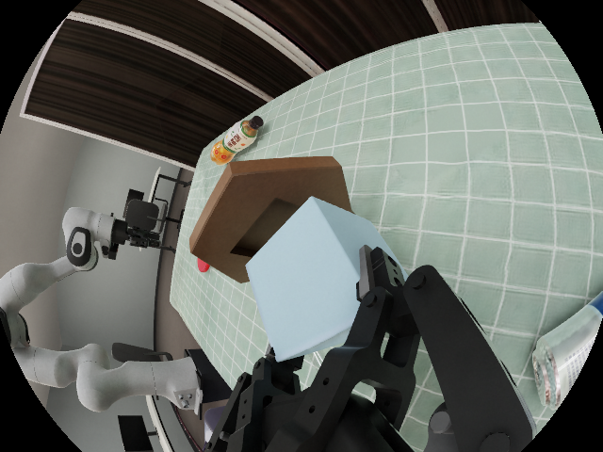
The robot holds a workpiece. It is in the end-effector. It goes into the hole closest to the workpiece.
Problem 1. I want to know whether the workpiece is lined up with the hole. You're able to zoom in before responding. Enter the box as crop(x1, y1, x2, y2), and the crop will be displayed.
crop(70, 70, 420, 420)
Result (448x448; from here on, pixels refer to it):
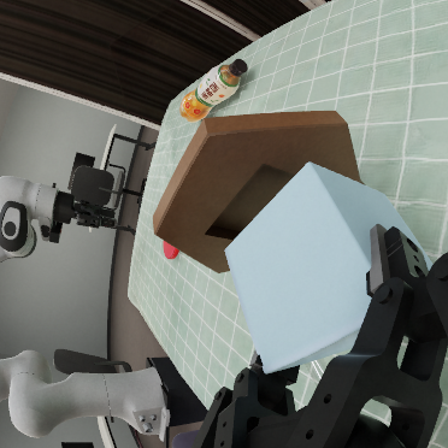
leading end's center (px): (307, 222)
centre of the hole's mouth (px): (270, 213)
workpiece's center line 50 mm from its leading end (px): (347, 302)
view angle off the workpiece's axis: 60 degrees
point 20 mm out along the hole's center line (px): (279, 235)
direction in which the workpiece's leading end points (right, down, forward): [-0.36, -0.73, 0.58]
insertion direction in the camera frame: [-0.37, -0.71, 0.60]
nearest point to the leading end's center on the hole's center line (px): (288, 255)
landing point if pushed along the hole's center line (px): (284, 179)
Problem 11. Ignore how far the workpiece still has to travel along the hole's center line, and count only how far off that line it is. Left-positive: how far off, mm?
-18 mm
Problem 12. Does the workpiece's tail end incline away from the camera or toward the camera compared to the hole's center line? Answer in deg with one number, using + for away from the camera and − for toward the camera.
1
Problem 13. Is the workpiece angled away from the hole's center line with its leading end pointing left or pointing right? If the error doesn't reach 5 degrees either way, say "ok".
ok
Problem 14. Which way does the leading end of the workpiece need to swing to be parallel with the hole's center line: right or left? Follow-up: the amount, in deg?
left, 1 degree
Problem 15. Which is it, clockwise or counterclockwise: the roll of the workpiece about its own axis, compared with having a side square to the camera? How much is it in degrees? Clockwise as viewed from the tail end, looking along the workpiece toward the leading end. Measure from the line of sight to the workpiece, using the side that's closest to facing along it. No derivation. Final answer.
counterclockwise, 34 degrees
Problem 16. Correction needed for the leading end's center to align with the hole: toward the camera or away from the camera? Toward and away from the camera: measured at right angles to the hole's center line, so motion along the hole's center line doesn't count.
away
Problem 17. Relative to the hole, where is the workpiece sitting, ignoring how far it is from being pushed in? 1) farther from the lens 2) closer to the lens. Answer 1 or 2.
2
